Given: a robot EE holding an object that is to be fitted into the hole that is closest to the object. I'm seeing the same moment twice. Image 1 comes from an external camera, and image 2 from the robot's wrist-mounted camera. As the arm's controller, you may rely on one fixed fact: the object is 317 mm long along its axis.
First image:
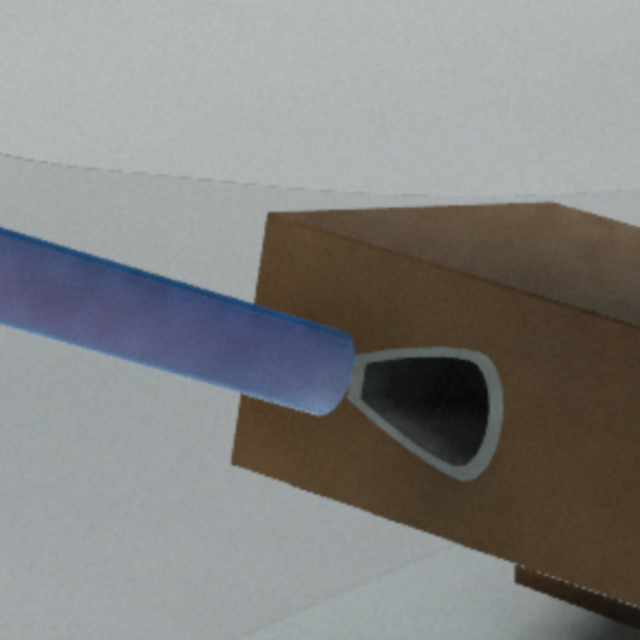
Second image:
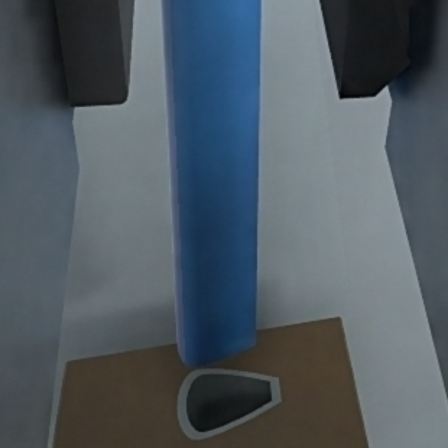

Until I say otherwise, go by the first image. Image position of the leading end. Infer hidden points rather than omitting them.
(301, 362)
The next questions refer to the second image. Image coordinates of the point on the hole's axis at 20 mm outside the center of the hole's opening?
(214, 300)
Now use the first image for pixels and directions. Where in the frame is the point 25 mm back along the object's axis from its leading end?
(91, 301)
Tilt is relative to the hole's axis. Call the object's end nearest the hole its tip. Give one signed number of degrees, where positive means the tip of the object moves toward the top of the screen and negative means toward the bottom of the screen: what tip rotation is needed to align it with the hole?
15
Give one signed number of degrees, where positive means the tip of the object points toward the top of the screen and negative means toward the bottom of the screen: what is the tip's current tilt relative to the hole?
-15
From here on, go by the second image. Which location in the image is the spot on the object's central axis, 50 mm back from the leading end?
(212, 123)
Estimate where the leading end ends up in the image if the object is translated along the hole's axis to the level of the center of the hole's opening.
(228, 425)
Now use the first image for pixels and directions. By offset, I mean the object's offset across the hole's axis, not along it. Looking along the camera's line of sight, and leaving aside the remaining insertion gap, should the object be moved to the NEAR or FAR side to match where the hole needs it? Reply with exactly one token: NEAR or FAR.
FAR
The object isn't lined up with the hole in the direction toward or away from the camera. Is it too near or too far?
Too near
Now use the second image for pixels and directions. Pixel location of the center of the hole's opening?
(228, 398)
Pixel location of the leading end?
(216, 338)
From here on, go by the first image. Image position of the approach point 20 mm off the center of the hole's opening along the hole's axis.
(271, 413)
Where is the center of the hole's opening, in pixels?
(425, 401)
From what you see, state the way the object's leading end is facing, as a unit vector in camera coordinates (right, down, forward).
[0.68, 0.21, 0.71]
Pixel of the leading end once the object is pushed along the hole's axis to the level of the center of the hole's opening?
(434, 353)
